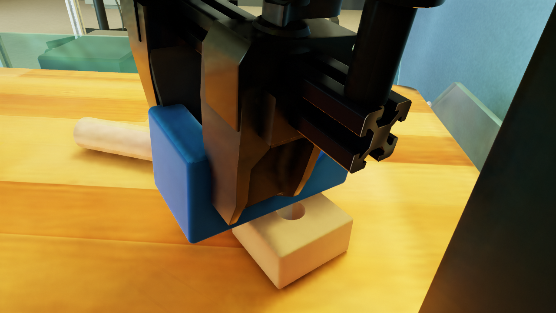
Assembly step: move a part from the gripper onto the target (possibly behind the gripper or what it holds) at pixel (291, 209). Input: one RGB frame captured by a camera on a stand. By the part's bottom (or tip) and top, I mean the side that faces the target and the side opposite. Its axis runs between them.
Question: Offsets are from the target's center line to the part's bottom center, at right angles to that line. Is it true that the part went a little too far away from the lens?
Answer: Yes
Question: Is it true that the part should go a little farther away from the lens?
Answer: No
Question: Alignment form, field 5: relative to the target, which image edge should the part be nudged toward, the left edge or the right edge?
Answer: Right edge
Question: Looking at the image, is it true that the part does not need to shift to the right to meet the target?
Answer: No
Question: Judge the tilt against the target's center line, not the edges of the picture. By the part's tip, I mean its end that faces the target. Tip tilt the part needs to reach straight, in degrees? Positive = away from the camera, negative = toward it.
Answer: -4°
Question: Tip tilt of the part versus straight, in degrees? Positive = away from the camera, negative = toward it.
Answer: +4°
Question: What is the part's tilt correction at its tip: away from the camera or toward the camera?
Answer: The tip needs 4° toward the camera.
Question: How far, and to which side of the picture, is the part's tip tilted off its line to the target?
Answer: 6° to the left
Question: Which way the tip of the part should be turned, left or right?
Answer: It should be turned to the right.
